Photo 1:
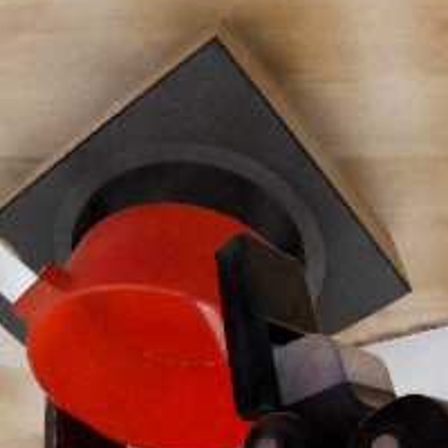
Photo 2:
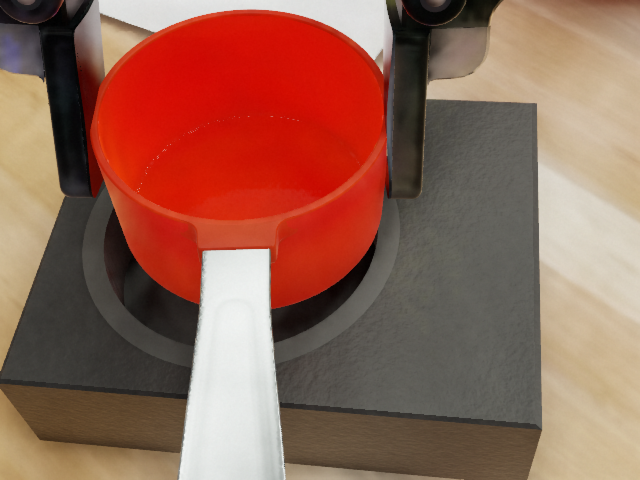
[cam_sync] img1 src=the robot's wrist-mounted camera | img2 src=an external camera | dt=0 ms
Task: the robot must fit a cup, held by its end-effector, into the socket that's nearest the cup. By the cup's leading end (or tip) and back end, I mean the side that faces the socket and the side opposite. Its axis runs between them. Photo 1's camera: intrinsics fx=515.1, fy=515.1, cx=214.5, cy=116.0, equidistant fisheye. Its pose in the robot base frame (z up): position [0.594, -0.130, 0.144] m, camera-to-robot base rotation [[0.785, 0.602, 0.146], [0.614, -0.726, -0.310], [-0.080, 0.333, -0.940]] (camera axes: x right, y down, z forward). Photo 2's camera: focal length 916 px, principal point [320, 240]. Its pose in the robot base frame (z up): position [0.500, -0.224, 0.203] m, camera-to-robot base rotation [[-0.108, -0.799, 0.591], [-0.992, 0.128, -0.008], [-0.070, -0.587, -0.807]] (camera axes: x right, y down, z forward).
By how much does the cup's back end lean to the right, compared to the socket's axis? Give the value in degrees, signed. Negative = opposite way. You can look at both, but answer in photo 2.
3
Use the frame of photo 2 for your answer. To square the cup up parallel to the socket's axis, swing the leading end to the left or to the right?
Right
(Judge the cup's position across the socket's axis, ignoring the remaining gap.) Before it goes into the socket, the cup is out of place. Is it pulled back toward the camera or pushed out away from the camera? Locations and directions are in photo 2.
Pushed out
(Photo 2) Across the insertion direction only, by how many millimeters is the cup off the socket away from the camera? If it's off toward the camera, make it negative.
+1.5 mm
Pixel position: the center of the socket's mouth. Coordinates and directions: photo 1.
[185, 269]
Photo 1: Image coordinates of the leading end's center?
[180, 293]
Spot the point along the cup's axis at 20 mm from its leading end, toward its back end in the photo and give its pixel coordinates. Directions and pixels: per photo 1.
[167, 346]
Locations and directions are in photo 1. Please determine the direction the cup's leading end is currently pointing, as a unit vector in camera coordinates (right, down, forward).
[0.11, -0.37, 0.92]
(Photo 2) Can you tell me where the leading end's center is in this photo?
[253, 206]
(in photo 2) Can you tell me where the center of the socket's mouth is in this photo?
[240, 228]
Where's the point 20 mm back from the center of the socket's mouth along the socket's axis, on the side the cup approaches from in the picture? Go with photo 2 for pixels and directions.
[227, 174]
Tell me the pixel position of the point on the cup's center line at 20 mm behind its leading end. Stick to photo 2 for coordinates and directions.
[246, 149]
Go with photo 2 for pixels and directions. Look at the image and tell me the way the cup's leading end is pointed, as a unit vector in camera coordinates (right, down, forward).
[0.02, 0.60, 0.80]
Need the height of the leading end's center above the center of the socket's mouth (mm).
5.3
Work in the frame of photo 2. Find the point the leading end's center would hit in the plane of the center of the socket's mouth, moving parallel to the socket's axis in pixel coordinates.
[256, 220]
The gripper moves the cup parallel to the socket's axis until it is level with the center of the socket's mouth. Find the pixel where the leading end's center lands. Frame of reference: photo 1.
[183, 281]
